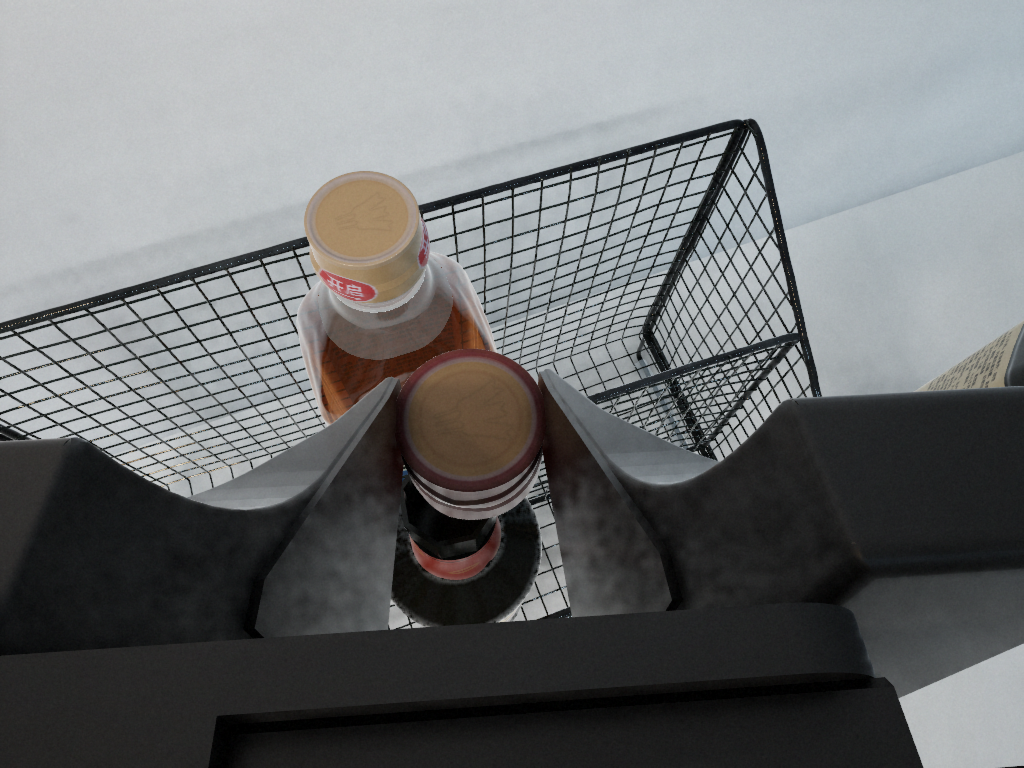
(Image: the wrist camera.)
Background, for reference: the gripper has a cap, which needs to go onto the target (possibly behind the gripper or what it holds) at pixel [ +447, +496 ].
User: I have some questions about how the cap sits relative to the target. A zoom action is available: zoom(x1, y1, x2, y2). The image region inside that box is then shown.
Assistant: zoom(380, 340, 670, 630)
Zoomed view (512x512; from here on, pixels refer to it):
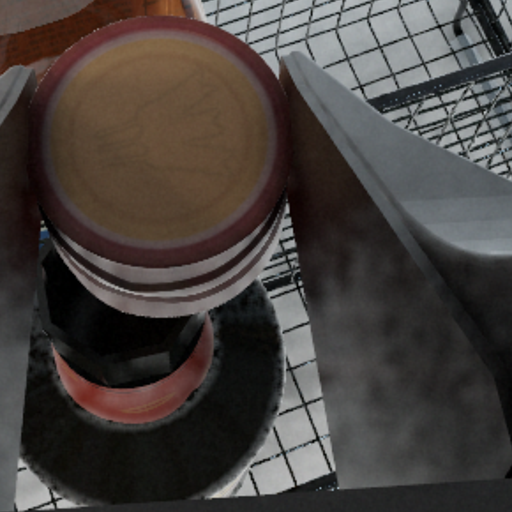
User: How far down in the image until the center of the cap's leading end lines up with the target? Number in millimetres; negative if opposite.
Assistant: 4.0
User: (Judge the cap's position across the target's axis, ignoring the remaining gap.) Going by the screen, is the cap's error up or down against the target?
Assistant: The error is up on the screen.
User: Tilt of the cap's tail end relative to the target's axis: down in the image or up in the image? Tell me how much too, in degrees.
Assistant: Up, 2 deg
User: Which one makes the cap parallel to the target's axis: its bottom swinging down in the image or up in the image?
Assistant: Up
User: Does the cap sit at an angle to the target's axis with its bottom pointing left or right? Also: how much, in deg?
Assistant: Right, 1 deg
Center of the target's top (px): (118, 276)
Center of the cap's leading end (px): (166, 202)
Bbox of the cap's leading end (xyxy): [49, 95, 284, 319]
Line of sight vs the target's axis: 14 deg
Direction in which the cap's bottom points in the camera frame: [-0.01, 0.42, 0.91]
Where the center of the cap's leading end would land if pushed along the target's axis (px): (170, 251)
